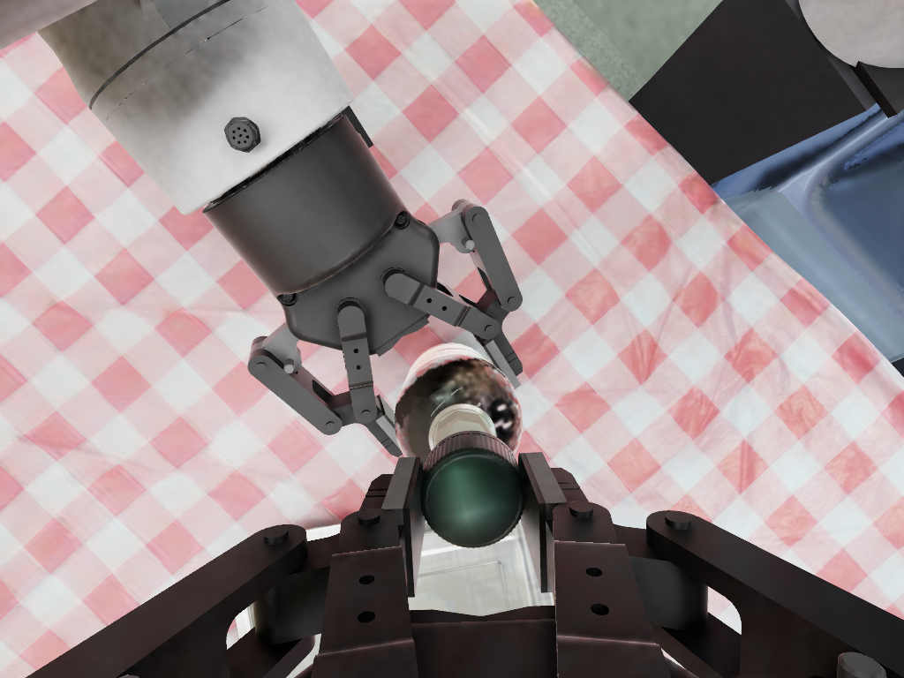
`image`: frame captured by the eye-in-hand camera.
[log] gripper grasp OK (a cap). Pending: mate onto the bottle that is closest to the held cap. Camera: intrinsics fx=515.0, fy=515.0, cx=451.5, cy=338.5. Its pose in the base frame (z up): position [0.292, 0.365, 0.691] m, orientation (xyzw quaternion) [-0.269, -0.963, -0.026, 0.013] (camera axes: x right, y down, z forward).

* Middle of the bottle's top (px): x=464, y=446
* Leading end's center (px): x=471, y=476
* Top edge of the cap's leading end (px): x=471, y=429
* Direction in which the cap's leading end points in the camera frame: [0.01, -0.12, 0.99]
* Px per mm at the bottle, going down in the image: 2.5
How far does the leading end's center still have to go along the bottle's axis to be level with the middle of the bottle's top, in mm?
Hard to tell when looking along the axis: roughly 40 to 62 mm. A look from the side would help.
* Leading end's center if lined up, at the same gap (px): x=473, y=482
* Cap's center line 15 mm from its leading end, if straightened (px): x=475, y=493
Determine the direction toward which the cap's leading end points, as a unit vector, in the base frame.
[-0.08, -0.04, -1.00]
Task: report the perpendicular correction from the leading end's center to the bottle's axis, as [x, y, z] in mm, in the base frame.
[0.3, 2.1, 0.0]
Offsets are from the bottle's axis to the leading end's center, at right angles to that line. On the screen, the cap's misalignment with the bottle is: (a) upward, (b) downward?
(a) upward
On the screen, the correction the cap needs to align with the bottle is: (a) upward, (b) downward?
(b) downward
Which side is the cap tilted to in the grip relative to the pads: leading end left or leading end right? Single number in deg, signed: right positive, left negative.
0
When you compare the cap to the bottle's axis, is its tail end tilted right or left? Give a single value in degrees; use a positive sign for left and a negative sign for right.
3
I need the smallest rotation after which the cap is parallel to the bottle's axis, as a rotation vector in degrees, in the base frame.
[2, -5, 0]
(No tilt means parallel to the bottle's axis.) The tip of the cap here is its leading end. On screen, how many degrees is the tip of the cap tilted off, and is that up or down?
4°, up
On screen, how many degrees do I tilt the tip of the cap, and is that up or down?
4°, down
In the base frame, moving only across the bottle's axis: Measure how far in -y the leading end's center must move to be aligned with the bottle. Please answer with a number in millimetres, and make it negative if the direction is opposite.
-2.1
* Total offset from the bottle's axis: 2.1 mm
